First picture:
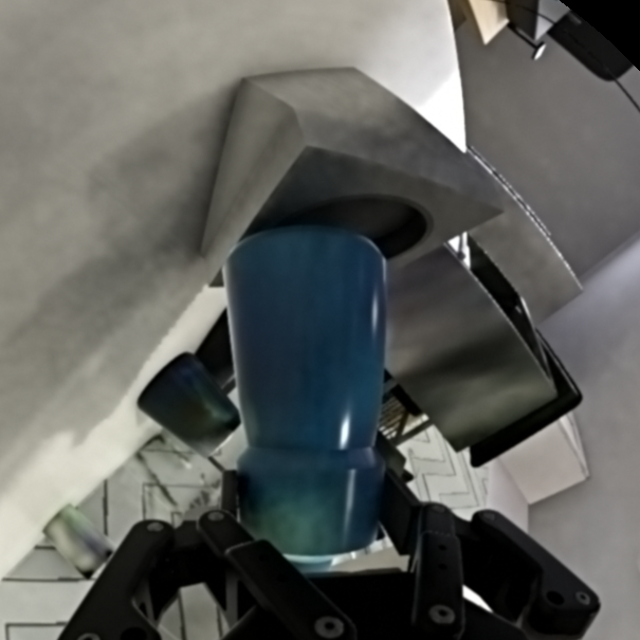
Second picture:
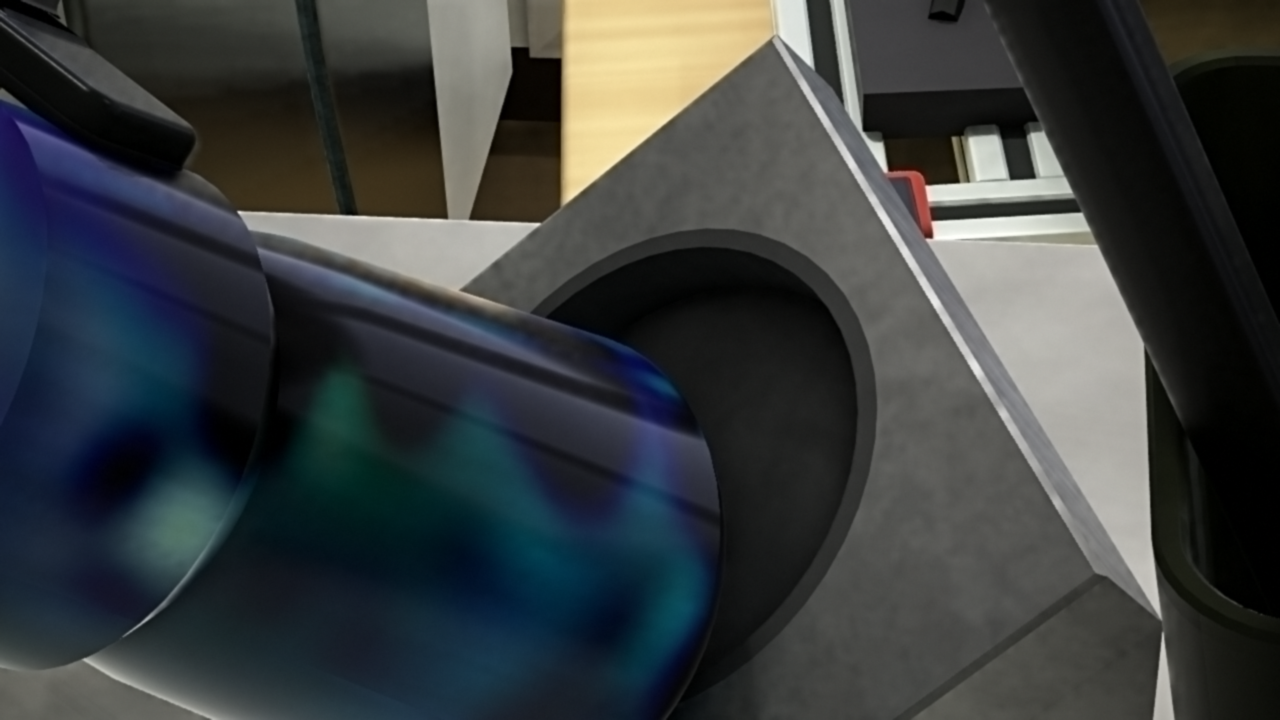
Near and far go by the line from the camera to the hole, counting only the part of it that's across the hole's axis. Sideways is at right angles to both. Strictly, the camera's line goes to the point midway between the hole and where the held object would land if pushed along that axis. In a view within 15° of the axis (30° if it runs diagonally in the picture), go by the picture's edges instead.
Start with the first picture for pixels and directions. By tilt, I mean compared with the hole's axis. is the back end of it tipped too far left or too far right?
left
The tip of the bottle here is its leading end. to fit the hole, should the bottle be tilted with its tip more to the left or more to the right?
left
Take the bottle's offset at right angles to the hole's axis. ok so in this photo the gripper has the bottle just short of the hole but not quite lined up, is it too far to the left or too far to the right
too far to the left
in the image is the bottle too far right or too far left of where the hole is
too far left
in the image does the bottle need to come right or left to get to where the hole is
right
